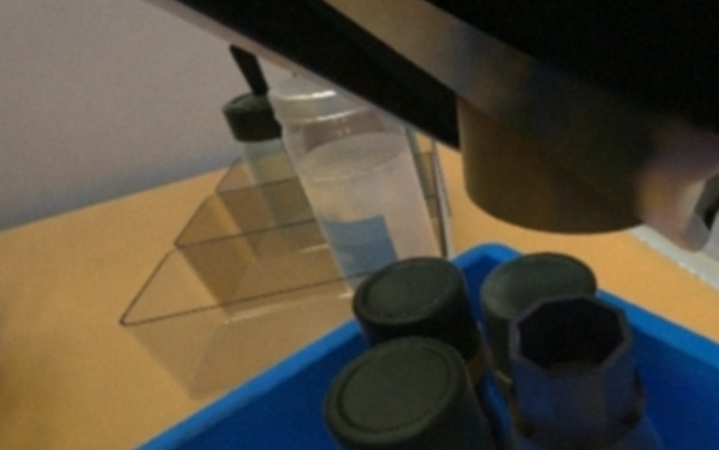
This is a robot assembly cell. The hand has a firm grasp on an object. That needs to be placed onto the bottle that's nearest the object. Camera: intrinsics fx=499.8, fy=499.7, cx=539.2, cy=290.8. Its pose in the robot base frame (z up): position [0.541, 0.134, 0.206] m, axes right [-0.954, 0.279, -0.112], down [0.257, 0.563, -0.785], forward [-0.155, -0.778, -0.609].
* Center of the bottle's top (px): (568, 332)
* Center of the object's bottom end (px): (570, 182)
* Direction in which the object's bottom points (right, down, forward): [-0.01, 0.80, 0.60]
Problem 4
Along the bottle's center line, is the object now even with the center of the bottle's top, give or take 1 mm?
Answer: No
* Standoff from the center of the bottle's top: 27.0 mm
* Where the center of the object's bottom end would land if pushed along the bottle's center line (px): (583, 336)
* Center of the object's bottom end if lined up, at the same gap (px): (552, 179)
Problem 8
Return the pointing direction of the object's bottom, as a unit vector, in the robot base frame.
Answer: [0.12, -0.02, -0.99]
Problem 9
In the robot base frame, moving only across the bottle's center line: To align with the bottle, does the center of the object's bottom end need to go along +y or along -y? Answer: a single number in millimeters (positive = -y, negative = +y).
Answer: 2.0
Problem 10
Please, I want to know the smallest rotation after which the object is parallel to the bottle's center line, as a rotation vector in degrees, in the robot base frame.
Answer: [1, 7, 0]
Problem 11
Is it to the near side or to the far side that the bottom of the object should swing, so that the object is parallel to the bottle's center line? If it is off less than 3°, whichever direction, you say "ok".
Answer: ok
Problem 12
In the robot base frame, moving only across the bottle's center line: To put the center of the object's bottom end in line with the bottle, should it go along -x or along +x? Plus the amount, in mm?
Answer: 1.8 mm +x
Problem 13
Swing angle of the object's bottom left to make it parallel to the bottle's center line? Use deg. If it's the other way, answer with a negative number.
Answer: -7
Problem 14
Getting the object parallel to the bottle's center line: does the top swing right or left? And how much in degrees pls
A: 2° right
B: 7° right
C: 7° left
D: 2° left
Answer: C
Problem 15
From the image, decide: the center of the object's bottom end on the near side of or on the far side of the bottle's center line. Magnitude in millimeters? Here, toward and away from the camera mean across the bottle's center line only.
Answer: 1.4 mm to the near side
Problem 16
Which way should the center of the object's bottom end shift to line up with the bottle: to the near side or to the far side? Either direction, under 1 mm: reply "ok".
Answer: Far side
